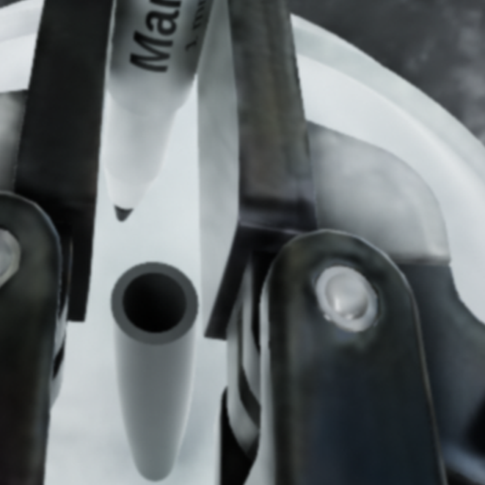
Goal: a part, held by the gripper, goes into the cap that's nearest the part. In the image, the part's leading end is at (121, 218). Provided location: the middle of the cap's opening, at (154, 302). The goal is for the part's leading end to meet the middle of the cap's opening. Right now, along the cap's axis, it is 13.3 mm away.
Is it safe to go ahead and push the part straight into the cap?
No. Tilt the part's back end 6° to the left and 7° further from the camera, pivoting on its leading end. Shift the part 5 mm to the right and 5 mm nearer to the camera. Then push it straight in.

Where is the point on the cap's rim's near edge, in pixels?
(155, 333)

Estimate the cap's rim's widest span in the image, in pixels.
64 px

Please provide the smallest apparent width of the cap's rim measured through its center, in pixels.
60 px

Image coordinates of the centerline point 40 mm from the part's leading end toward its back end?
(153, 53)

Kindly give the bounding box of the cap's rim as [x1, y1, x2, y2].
[122, 272, 186, 332]

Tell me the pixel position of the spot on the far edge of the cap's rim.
(153, 272)

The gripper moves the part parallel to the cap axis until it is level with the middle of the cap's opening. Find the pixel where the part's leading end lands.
(122, 272)
